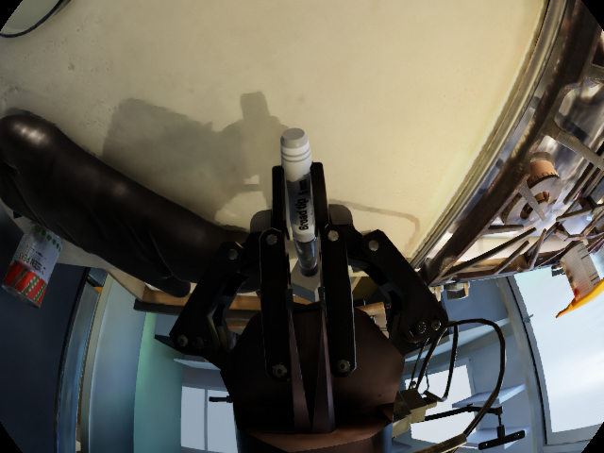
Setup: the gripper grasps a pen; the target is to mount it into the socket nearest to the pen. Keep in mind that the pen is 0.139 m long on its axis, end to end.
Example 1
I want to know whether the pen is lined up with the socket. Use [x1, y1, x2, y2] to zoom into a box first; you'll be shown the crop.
[240, 200, 350, 310]
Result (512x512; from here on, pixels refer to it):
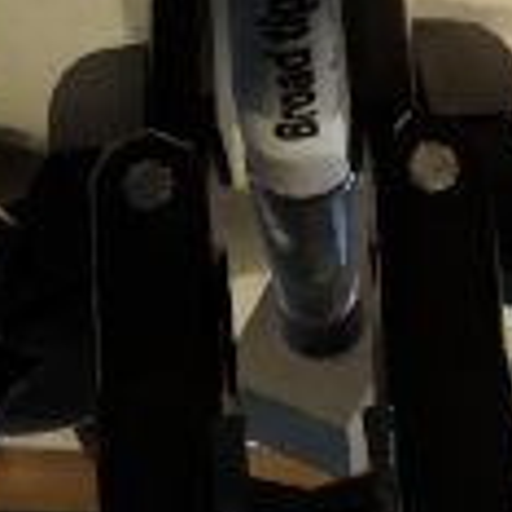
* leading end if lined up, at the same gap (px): (314, 259)
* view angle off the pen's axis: 26.5°
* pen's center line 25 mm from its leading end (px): (310, 231)
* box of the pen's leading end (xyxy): [279, 258, 355, 327]
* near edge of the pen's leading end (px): (321, 327)
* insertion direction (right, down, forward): [0.08, 0.61, 0.79]
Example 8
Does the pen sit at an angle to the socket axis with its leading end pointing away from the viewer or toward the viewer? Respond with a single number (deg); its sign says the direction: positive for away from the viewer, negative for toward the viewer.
3.0
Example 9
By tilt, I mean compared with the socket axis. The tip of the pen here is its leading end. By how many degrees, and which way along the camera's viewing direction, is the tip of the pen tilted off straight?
3.0° away from the camera
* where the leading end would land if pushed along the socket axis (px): (324, 349)
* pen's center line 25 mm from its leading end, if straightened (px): (308, 225)
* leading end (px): (317, 292)
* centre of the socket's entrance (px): (321, 318)
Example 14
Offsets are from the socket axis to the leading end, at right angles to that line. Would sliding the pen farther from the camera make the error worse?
No
